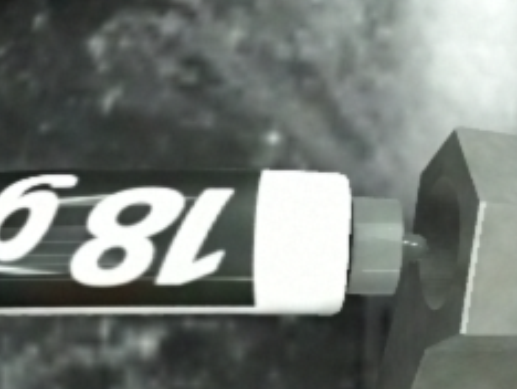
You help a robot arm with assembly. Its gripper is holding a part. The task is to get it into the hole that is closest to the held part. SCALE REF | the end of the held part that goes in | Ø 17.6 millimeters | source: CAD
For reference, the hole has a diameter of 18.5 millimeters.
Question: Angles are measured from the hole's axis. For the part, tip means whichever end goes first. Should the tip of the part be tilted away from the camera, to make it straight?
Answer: Yes
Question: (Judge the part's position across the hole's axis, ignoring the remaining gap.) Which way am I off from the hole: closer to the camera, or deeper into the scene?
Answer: Closer to the camera.
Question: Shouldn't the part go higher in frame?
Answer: Yes
